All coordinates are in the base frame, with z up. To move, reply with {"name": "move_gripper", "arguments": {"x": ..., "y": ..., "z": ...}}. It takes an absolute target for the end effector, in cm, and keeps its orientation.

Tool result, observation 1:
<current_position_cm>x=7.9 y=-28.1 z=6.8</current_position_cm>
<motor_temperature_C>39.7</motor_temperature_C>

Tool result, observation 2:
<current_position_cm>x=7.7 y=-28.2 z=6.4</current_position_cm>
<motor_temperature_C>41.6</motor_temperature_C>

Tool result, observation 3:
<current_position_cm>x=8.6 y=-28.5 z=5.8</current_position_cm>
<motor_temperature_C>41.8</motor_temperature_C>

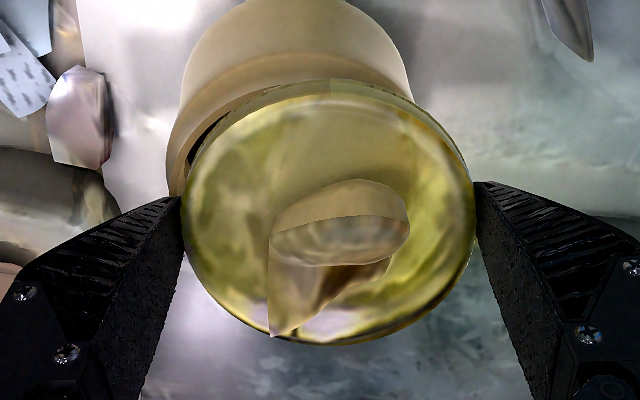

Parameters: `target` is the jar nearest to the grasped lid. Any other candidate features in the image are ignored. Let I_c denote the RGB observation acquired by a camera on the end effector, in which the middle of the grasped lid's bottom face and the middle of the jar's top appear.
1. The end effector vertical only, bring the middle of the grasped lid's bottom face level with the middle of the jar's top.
{"name": "move_gripper", "arguments": {"x": 8.6, "y": -28.5, "z": 5.4}}
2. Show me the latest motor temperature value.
41.8 C
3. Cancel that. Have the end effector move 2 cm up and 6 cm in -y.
{"name": "move_gripper", "arguments": {"x": 8.6, "y": -34.5, "z": 7.8}}
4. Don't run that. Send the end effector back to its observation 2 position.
{"name": "move_gripper", "arguments": {"x": 7.7, "y": -28.2, "z": 6.4}}
